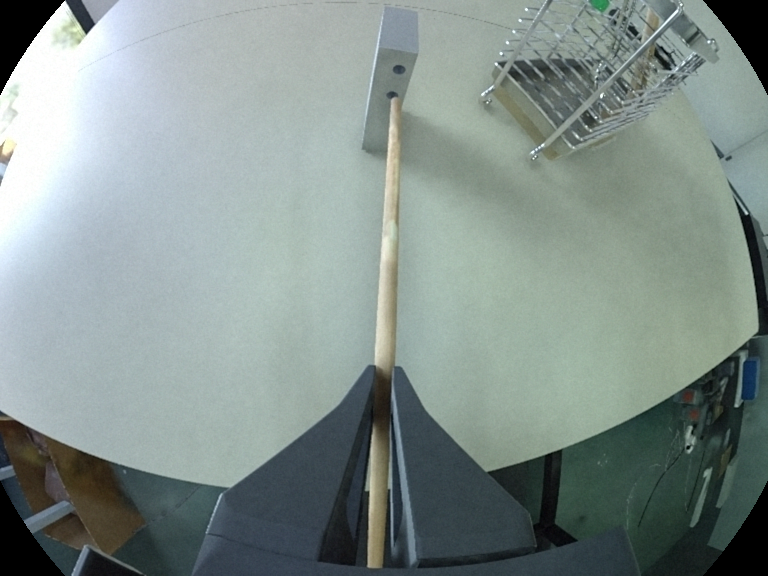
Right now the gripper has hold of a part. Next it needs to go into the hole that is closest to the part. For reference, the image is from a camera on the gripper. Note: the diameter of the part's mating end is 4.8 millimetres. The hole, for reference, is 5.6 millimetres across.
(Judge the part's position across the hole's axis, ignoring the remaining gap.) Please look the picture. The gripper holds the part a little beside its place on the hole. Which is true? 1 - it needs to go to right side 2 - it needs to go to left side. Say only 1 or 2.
2
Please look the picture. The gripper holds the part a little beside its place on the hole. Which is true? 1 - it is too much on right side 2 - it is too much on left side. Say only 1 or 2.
1
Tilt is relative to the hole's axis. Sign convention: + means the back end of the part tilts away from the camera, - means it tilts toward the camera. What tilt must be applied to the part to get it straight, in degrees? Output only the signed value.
-7
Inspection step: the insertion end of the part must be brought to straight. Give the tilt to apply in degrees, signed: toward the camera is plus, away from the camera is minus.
-7°
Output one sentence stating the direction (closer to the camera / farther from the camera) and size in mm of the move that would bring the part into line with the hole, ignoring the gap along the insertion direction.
Move it 2.1 mm farther from the camera.
